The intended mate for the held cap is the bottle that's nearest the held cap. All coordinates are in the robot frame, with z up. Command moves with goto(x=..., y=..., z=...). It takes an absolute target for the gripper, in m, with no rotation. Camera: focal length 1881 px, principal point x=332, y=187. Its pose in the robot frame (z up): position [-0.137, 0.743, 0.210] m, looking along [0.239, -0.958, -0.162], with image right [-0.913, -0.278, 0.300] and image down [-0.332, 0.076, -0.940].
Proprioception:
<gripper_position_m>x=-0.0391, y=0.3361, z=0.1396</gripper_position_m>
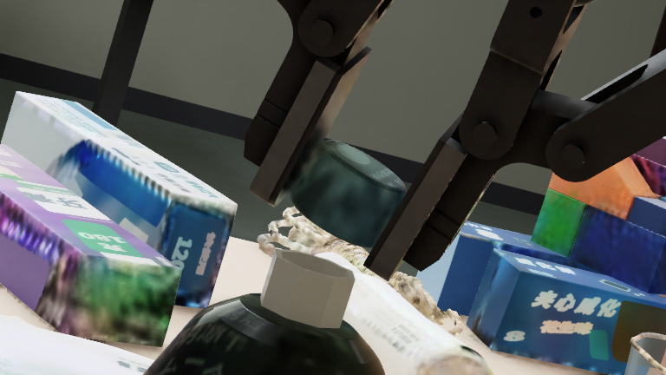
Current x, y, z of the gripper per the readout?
x=-0.0391, y=0.3361, z=0.1396
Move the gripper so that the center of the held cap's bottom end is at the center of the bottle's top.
goto(x=-0.0399, y=0.3426, z=0.1303)
